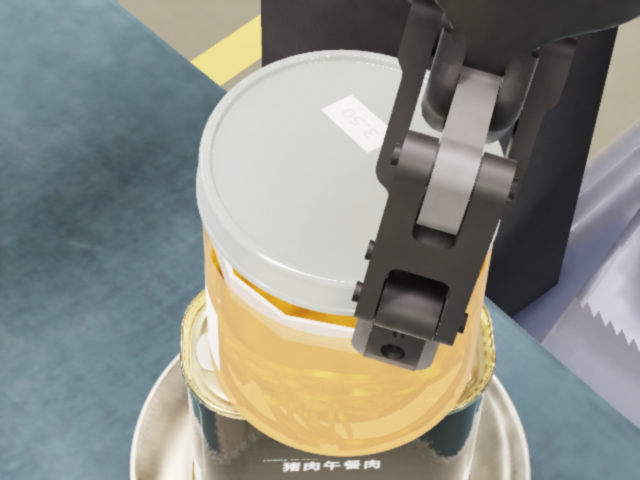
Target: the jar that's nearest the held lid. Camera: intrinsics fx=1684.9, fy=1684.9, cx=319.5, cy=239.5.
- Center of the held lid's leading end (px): (349, 190)
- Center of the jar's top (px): (348, 217)
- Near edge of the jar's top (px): (342, 331)
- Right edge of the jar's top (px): (484, 224)
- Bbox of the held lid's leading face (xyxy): [196, 78, 501, 315]
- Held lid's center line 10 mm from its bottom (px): (352, 167)
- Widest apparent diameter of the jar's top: 270 px
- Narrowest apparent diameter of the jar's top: 215 px
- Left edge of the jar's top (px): (213, 209)
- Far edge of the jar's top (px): (354, 113)
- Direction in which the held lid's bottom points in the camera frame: [-0.08, 0.60, 0.79]
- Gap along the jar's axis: 1.18 cm
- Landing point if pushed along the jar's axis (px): (347, 216)

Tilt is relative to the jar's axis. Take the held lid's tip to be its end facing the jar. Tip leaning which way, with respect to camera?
Toward the camera.

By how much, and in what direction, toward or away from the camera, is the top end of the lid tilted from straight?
1.6° away from the camera

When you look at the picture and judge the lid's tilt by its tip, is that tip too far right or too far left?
The tip is too far left.

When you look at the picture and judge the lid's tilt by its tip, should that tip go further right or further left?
The tip should go further right.

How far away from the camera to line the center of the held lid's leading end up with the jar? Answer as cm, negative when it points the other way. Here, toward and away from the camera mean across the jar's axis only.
-0.03

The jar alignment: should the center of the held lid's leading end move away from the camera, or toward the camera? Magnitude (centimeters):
Toward, 0.03 cm
